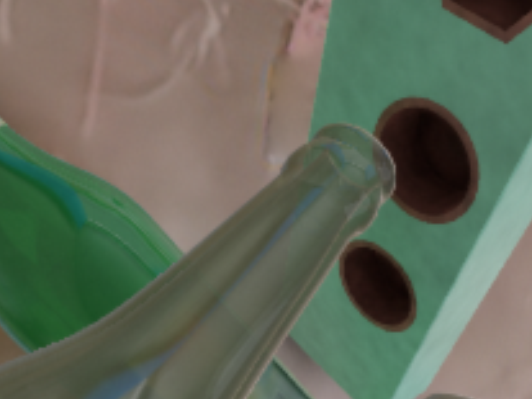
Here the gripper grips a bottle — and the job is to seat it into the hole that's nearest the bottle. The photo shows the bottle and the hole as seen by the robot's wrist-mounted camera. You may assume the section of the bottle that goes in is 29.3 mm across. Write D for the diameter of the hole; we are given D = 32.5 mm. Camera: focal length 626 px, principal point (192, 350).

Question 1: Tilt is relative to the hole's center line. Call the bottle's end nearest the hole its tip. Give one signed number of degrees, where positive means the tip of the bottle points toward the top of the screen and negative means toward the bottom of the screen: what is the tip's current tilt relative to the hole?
16
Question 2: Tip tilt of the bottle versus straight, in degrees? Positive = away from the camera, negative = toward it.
-4°
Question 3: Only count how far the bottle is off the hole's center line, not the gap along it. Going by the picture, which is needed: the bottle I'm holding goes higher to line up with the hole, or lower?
lower
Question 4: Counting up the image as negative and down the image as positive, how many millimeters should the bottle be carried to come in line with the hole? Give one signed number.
+10 mm
